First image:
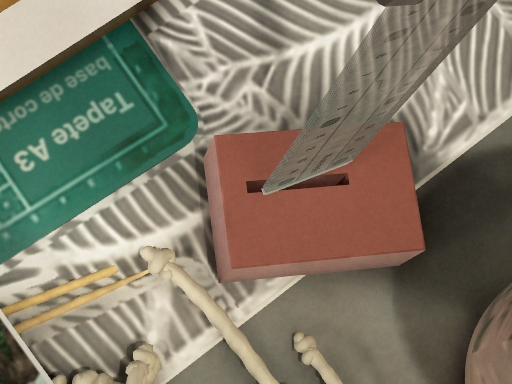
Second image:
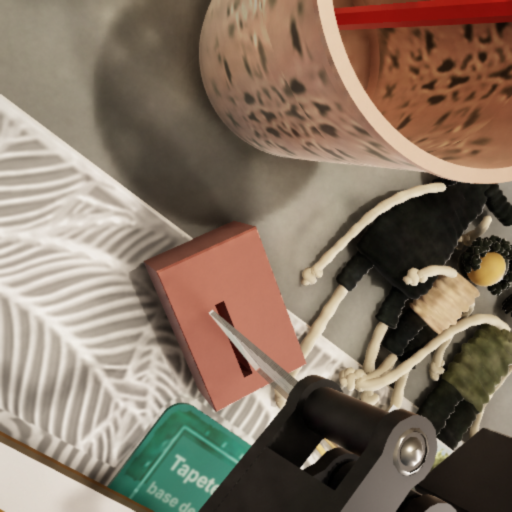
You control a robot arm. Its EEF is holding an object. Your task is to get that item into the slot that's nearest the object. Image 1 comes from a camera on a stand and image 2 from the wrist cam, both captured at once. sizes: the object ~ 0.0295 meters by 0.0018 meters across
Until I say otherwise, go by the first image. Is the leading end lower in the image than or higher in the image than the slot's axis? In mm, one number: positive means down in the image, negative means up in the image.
-1.2
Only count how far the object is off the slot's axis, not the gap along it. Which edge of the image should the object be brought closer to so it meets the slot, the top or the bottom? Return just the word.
bottom
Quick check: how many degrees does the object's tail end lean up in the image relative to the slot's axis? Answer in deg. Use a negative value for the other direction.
1.4
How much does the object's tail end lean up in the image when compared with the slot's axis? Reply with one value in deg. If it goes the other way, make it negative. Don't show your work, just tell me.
1.4
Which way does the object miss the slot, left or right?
right
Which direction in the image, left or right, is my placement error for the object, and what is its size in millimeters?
Right, 1.7 mm
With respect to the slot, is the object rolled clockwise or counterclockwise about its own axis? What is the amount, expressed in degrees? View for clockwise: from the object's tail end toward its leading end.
15.9° counterclockwise
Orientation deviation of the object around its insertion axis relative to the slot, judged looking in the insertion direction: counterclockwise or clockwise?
counterclockwise
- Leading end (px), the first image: (305, 176)
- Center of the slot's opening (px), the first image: (298, 182)
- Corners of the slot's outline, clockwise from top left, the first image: (245, 181), (347, 172), (349, 184), (247, 193)
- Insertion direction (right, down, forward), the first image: [-0.18, 0.25, 0.95]
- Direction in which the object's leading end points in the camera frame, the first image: [-0.18, 0.27, 0.95]
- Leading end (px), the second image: (232, 338)
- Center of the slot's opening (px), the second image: (234, 339)
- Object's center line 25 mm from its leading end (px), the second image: (254, 358)
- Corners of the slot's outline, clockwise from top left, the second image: (215, 305), (223, 300), (252, 373), (244, 377)
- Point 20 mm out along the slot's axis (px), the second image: (252, 355)
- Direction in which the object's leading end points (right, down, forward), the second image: [-0.33, -0.14, 0.93]
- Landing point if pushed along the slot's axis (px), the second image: (230, 336)
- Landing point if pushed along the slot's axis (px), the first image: (303, 179)
